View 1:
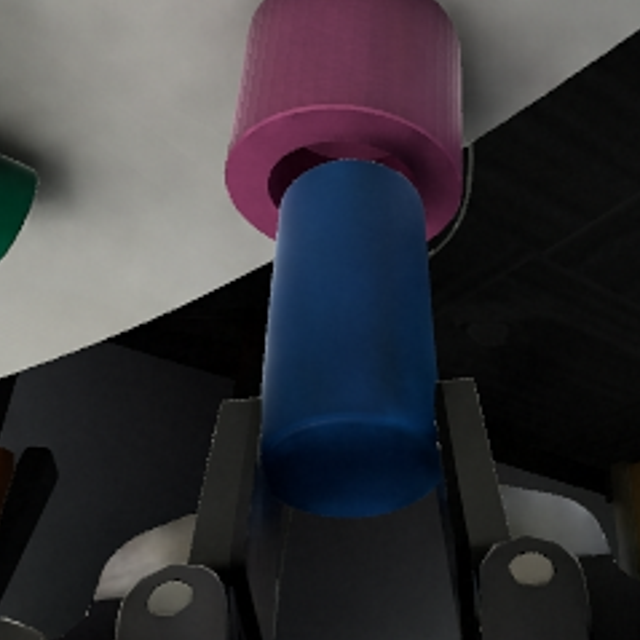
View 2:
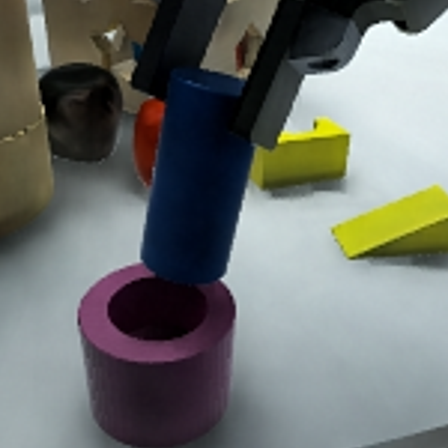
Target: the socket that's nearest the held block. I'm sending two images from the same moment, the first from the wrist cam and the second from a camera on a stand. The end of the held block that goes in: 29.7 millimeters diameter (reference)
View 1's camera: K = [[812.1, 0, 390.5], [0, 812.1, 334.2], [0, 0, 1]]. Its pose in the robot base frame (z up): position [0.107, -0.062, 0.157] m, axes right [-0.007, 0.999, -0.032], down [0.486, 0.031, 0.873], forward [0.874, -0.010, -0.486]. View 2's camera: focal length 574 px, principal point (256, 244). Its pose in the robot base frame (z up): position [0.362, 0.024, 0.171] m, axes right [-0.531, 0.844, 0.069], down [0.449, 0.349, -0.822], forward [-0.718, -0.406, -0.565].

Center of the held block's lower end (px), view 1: (352, 215)
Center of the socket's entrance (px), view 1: (343, 193)
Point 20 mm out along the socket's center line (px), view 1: (338, 268)
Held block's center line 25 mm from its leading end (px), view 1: (352, 304)
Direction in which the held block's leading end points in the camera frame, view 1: [-0.04, -0.75, 0.66]
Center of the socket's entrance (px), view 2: (158, 306)
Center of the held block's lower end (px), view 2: (183, 263)
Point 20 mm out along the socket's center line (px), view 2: (156, 258)
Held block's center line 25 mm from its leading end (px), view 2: (198, 194)
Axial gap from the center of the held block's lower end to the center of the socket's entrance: 0.014 m
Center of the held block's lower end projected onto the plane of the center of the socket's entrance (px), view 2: (183, 294)
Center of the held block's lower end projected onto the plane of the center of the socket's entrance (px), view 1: (355, 163)
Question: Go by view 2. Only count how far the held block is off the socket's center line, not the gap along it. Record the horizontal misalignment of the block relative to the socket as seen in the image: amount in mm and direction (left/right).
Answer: 9 mm right
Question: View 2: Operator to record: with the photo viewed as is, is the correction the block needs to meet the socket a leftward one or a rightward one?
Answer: Leftward
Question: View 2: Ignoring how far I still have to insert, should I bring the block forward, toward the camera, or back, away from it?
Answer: I should bring it forward.
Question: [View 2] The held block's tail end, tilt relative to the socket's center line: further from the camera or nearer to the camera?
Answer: Further
